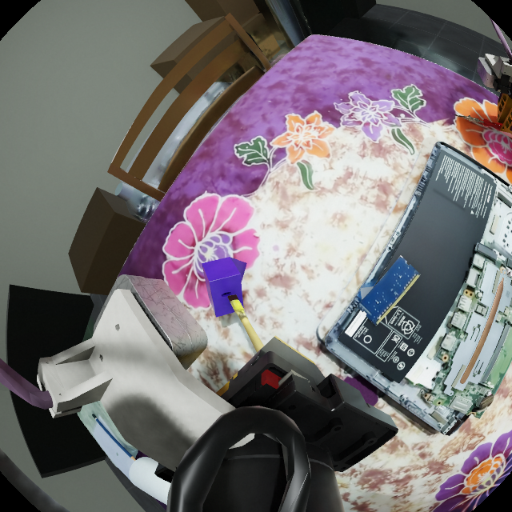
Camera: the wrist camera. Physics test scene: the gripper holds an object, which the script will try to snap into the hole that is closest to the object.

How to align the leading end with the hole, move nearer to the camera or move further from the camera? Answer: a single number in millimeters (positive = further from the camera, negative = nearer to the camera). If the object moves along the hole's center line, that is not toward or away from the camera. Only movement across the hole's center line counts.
-1.5
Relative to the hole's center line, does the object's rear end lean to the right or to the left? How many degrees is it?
0 degrees
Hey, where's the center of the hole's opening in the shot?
[226, 294]
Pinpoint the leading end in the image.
[231, 295]
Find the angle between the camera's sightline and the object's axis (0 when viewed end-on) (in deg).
39 degrees
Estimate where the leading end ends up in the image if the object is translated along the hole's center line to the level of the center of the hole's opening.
[230, 293]
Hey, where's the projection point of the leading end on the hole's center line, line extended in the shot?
[227, 296]
